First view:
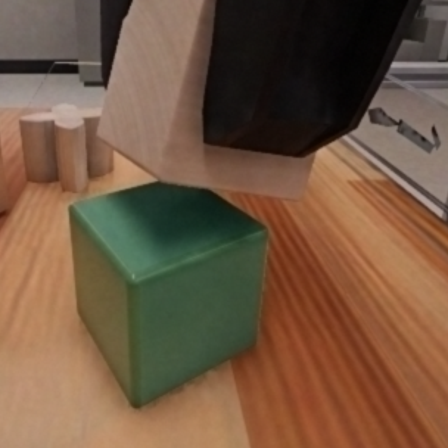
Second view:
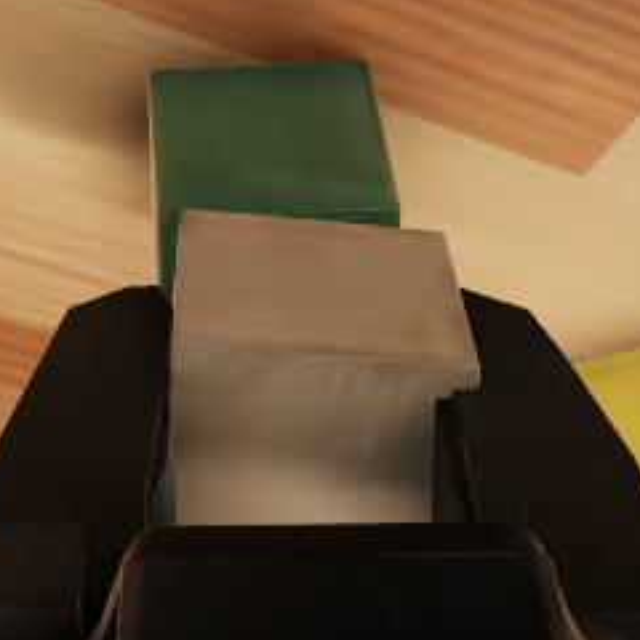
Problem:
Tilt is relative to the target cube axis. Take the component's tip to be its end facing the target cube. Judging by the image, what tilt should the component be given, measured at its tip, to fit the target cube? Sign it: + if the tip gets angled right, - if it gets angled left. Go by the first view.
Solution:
14°
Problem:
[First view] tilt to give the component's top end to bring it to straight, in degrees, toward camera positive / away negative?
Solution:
+14°
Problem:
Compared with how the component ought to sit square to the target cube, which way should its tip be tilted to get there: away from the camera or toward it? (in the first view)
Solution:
Away from the camera
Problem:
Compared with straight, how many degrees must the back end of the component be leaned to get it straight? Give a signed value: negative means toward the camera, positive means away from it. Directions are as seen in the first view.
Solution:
-14°
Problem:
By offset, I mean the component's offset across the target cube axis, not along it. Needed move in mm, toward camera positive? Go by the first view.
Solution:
2 mm
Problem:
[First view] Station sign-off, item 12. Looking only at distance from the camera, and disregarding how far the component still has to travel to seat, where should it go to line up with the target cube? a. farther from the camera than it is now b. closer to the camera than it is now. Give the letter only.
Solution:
b
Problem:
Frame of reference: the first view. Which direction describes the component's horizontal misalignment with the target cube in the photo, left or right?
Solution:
Right
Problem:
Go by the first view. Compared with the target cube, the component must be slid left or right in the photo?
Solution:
Left
